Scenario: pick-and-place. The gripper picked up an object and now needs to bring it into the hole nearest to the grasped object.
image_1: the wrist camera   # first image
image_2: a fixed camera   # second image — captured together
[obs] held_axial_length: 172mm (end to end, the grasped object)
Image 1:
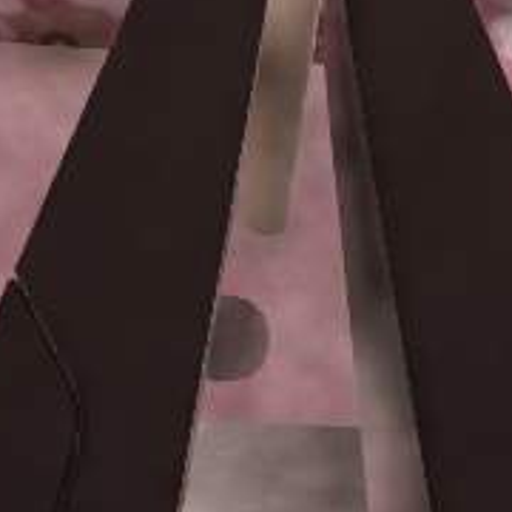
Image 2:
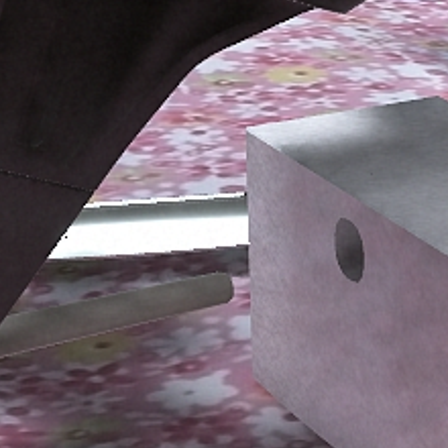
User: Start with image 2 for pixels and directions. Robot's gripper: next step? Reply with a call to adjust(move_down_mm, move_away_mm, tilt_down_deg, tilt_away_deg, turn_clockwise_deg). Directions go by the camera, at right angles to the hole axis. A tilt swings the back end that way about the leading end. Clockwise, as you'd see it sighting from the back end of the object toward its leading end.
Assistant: adjust(-1.8, -3.3, -1, 3, 0)
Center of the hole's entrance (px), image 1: [223, 337]
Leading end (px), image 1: [265, 218]
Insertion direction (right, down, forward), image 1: [-0.11, 0.66, 0.74]
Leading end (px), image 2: [227, 286]
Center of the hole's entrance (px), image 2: [349, 250]
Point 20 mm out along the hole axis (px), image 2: [222, 274]
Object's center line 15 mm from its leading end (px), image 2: [132, 307]
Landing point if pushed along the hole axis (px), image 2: [342, 264]
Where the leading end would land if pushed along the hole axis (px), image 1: [247, 311]
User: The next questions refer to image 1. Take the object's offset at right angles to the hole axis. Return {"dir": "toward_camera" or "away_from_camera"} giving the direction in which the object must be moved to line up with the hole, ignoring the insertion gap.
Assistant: {"dir": "toward_camera"}
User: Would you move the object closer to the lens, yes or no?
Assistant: Yes
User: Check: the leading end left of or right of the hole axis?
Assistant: Right
